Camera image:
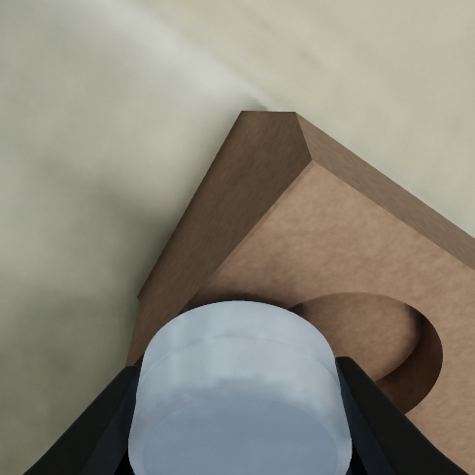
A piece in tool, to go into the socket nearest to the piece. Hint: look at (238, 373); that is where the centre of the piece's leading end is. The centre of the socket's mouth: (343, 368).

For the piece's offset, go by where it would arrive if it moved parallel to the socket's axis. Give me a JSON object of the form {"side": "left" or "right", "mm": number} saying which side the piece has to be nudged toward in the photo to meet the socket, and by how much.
{"side": "right", "mm": 22.6}

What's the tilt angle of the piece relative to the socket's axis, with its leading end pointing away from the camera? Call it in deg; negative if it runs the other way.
0

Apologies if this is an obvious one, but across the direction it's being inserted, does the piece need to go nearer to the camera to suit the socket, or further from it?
further

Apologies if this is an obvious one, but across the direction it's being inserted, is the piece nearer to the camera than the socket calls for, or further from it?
nearer

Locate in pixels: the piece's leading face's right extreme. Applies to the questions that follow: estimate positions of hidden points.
(334, 362)

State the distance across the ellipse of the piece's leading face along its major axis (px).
192

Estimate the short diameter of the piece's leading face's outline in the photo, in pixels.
137

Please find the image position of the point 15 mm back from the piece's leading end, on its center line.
(239, 437)

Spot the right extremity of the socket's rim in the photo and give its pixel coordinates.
(442, 357)

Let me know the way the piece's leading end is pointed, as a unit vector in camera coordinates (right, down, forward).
[0.01, -0.46, 0.89]

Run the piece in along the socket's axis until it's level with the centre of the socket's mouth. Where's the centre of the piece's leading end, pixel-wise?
(238, 363)

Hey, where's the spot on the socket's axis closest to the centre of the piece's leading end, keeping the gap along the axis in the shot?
(345, 378)

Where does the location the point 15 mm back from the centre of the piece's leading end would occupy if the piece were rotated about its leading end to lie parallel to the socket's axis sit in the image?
(240, 436)

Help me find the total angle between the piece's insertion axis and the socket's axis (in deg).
1
